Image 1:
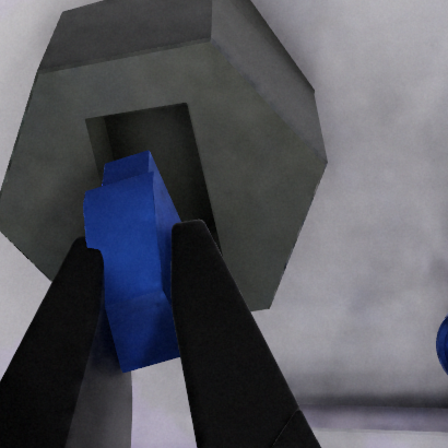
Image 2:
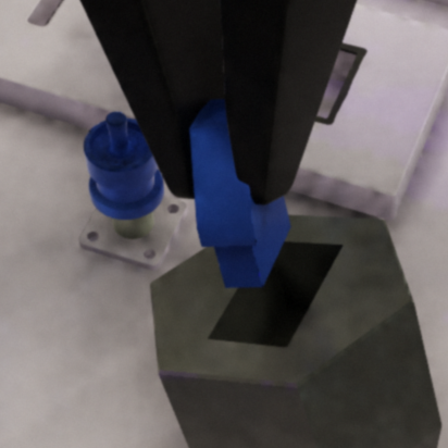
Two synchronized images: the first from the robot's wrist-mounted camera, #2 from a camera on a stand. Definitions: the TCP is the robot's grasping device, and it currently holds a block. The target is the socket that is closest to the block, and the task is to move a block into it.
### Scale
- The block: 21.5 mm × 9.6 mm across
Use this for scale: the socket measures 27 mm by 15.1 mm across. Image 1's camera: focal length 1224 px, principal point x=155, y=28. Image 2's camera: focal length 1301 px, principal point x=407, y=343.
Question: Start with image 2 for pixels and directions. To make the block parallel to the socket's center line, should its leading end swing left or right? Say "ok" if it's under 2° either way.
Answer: Right
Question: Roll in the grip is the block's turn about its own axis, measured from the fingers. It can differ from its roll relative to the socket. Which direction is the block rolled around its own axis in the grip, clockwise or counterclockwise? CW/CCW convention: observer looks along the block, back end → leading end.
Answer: Counterclockwise
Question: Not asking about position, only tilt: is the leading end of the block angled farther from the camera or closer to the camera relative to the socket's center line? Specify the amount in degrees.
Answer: Closer, 5°
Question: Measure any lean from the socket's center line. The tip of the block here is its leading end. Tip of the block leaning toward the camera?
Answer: Yes
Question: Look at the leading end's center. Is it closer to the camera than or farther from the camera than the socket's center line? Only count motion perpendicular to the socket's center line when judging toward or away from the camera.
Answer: Closer
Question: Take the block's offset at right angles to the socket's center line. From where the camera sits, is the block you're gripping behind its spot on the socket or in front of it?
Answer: In front
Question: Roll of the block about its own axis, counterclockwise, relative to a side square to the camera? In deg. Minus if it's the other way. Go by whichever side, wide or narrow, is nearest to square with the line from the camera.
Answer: -22
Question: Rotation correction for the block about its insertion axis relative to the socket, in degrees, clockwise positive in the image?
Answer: +9
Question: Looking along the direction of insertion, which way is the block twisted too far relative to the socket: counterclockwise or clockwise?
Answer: counterclockwise
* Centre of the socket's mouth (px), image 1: x=156, y=194
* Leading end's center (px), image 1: x=152, y=211
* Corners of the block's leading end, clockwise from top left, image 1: x=104, y=163, x=149, y=148, x=198, y=258, x=154, y=272
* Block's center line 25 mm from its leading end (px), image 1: x=143, y=323
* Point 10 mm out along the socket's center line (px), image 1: x=152, y=226
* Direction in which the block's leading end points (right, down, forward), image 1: [0.04, -0.40, 0.92]
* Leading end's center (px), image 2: x=258, y=256
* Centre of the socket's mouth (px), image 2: x=276, y=291
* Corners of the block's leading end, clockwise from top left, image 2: x=254, y=227, x=291, y=226, x=263, y=287, x=224, y=288
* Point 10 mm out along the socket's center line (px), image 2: x=261, y=245
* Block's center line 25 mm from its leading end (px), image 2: x=225, y=120
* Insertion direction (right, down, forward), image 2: [0.18, 0.74, 0.65]
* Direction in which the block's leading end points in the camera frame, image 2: [0.14, 0.80, 0.58]
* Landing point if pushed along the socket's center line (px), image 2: x=271, y=296
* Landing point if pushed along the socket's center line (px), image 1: x=155, y=184
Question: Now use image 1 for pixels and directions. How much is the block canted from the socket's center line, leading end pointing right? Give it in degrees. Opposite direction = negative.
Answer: -2
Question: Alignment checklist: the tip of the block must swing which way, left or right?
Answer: right
